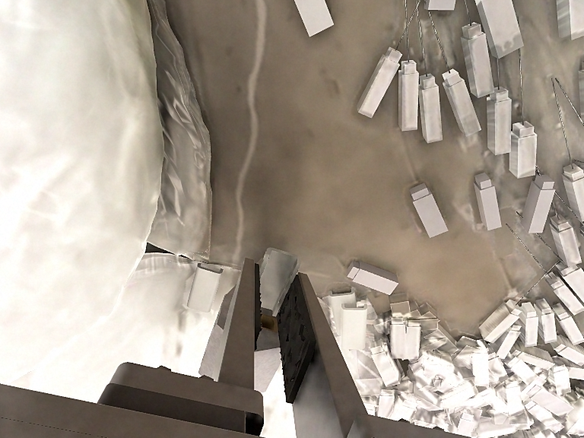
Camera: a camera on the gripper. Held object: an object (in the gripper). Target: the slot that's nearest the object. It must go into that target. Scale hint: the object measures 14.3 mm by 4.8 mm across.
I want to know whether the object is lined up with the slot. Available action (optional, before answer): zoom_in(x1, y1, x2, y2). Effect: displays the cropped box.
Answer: zoom_in(200, 240, 320, 360)
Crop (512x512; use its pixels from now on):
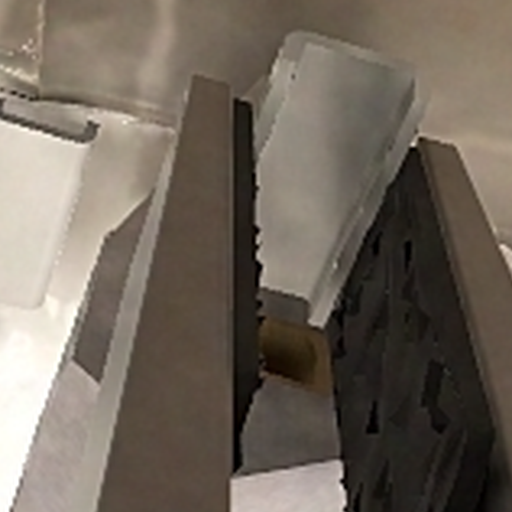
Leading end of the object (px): (258, 291)
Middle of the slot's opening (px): (240, 337)
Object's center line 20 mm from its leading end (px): (319, 152)
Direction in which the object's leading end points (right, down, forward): [-0.33, 0.78, 0.53]
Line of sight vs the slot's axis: 45 degrees
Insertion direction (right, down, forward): [-0.34, 0.79, 0.51]
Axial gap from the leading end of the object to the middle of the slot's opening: 2.8 mm
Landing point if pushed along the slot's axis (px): (250, 310)
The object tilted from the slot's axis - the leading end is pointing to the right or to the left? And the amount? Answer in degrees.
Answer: 0 degrees
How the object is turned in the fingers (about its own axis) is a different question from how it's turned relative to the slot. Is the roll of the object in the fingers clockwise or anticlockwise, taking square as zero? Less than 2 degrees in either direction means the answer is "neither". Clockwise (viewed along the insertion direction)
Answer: neither
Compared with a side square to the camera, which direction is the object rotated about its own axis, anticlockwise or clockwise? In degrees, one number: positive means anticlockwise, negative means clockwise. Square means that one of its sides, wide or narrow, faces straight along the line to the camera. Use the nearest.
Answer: +12
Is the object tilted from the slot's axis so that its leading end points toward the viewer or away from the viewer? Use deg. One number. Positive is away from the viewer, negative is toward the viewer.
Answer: +2
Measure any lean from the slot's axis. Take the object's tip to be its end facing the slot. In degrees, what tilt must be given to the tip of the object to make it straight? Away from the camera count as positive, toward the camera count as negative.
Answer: -2°
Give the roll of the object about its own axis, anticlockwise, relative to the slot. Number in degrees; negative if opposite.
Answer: +3
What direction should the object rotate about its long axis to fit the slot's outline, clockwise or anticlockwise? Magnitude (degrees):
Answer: 3 degrees clockwise
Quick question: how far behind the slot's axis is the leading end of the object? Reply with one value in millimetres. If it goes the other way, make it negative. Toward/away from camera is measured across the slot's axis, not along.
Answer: +4.0
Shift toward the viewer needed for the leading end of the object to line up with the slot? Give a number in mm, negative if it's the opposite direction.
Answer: +4.0
